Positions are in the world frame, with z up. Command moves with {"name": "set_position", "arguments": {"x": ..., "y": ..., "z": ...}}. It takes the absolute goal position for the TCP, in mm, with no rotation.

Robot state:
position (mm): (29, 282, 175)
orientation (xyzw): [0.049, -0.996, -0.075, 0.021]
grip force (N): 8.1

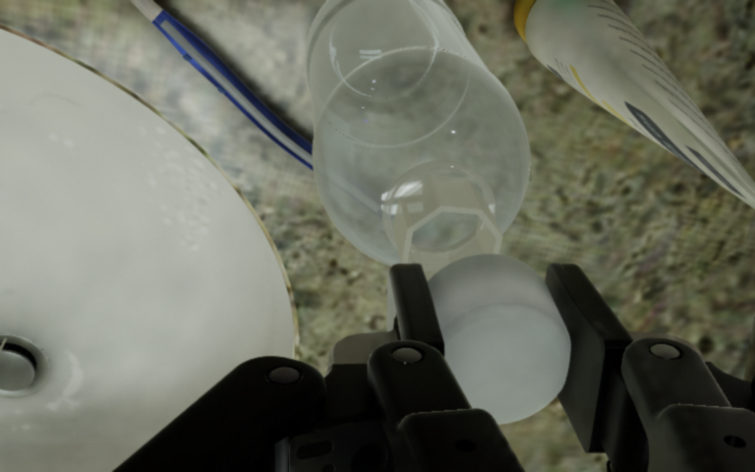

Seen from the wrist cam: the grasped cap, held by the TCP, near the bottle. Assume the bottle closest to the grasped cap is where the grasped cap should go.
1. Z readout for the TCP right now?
175

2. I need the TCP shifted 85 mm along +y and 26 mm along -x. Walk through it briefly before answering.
Now at (29, 282, 175)
Move by (-26, 85, 0)
x: 29 - 26 = 3
y: 282 + 85 = 367
z: 175 + 0 = 175
Answer: {"name": "set_position", "arguments": {"x": 3, "y": 367, "z": 175}}

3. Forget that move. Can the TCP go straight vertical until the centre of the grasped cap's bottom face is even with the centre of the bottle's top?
{"name": "set_position", "arguments": {"x": 29, "y": 282, "z": 154}}

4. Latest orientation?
[0.049, -0.996, -0.075, 0.021]
